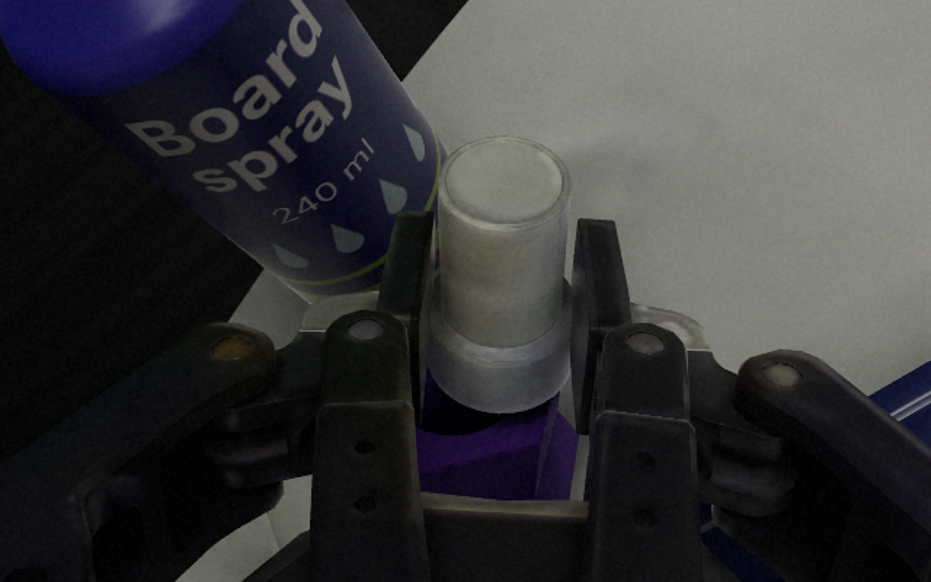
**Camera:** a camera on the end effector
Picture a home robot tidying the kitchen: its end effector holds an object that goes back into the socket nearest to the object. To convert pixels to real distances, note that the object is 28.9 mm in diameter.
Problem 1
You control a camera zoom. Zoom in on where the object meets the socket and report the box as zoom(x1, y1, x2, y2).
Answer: zoom(240, 120, 690, 570)
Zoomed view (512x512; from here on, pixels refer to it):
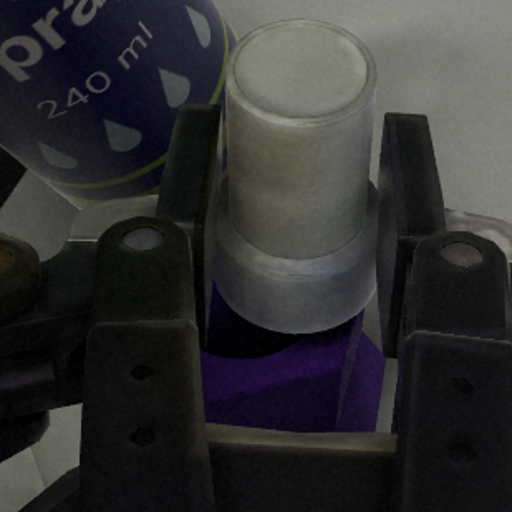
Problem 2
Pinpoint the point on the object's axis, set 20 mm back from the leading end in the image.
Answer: (298, 190)
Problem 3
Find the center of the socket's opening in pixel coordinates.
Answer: (242, 281)
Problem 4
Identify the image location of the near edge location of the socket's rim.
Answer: (242, 359)
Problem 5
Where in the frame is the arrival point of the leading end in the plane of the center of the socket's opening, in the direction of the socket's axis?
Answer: (295, 282)
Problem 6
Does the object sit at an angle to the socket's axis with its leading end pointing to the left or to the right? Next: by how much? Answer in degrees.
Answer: 0 degrees
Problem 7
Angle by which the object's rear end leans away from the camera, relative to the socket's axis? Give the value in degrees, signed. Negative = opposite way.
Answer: 4
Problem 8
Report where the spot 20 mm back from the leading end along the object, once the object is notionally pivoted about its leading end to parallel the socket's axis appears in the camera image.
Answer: (297, 197)
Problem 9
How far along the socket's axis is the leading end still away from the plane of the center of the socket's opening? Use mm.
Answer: 6.3 mm
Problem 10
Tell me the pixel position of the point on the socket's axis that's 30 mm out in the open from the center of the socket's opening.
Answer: (238, 183)
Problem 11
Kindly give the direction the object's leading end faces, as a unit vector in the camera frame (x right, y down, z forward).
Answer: [0.01, 0.63, 0.77]
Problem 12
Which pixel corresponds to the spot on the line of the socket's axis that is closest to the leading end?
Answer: (241, 263)
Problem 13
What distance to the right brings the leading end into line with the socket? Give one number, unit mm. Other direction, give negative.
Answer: -9.3
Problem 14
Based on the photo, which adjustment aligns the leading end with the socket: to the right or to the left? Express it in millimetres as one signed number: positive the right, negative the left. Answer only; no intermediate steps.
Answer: -9.3
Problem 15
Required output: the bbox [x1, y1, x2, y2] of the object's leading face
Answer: [211, 199, 380, 334]
